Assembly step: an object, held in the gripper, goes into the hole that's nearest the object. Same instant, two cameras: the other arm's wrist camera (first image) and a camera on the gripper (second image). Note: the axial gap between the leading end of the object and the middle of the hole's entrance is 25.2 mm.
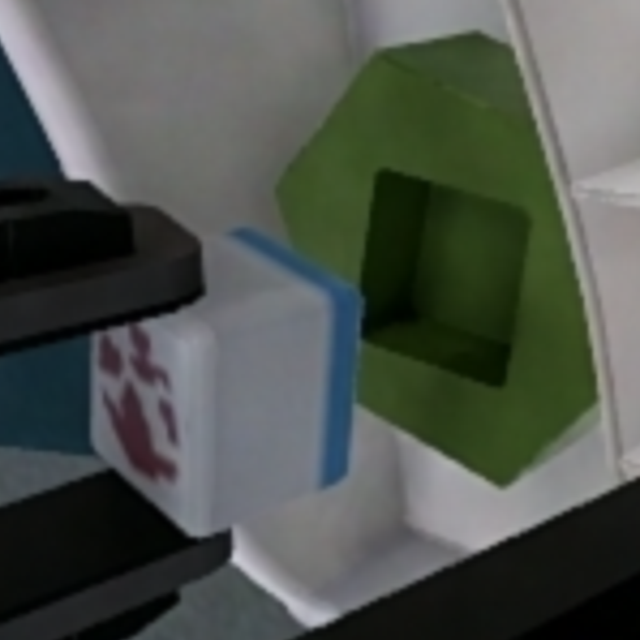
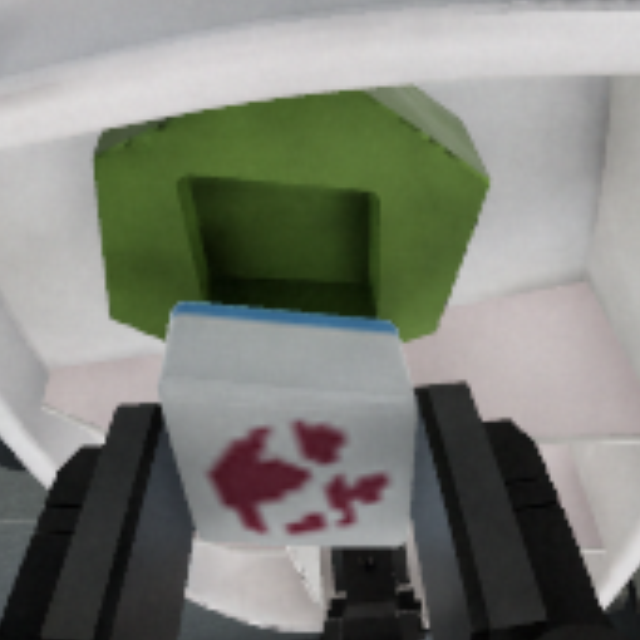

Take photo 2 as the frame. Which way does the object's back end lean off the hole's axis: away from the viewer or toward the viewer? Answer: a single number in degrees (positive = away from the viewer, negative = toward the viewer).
-12

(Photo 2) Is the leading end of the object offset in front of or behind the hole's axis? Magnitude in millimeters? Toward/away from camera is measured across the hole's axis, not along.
Behind, 3.2 mm

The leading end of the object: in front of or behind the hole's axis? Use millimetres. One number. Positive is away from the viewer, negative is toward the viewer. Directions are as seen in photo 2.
3.2
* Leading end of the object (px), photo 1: [301, 348]
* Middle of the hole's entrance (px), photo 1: [437, 277]
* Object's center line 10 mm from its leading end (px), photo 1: [219, 373]
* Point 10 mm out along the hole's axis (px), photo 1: [382, 300]
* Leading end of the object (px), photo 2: [293, 386]
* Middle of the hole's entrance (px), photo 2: [286, 257]
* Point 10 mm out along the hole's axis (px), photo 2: [289, 298]
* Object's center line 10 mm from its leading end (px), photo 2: [296, 434]
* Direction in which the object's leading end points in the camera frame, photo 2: [0.02, -0.52, 0.86]
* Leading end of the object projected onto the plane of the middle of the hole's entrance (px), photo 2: [286, 270]
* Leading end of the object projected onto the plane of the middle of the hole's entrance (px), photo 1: [453, 283]

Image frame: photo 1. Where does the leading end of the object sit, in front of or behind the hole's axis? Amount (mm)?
In front, 2.6 mm

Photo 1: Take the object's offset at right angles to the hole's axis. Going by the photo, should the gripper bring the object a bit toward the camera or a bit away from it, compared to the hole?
A bit away from the camera, 2.6 mm.
